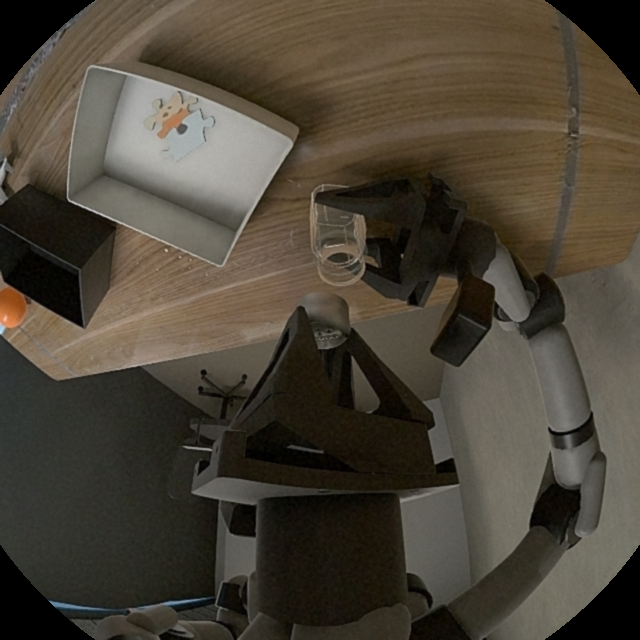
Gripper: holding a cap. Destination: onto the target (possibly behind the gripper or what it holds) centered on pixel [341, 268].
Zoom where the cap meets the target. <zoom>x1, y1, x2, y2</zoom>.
<zoom>270, 220, 410, 360</zoom>
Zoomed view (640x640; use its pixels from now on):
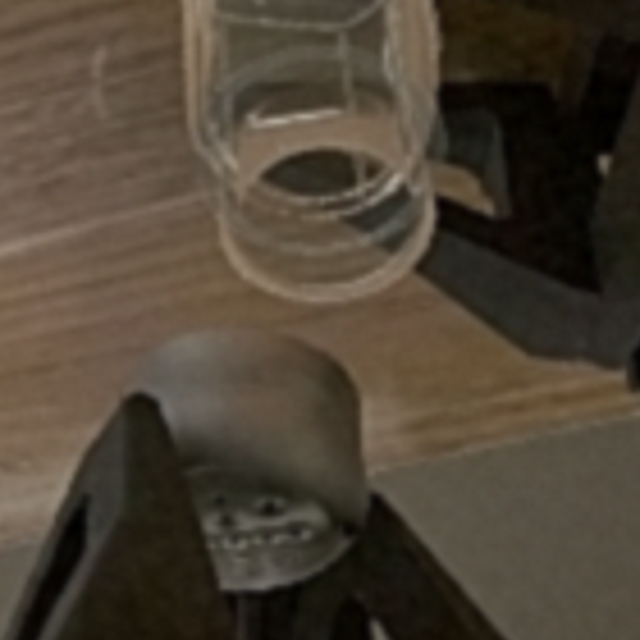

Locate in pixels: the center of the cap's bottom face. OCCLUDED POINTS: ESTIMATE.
[240, 411]

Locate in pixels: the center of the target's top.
[327, 222]

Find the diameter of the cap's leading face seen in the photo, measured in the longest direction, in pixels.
241 px

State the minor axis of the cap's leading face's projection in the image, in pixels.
157 px

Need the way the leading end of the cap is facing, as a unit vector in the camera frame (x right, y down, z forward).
[0.04, -0.79, 0.62]

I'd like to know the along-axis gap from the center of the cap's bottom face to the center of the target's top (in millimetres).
18.0 mm

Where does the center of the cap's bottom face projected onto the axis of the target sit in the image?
[336, 309]

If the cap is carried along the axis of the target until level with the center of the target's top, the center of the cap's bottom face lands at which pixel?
[238, 322]

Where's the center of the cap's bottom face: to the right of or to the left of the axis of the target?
Left

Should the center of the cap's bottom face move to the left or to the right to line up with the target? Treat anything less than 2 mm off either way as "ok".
Right

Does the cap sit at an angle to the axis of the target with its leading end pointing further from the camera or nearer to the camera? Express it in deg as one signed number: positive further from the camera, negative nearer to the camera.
-3

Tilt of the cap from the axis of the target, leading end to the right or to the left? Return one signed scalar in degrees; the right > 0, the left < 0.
3

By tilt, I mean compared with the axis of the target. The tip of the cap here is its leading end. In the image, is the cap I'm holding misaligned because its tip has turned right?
Yes

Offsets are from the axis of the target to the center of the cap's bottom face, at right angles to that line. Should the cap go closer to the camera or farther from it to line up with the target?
Closer

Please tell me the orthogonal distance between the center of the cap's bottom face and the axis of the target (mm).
22.3 mm
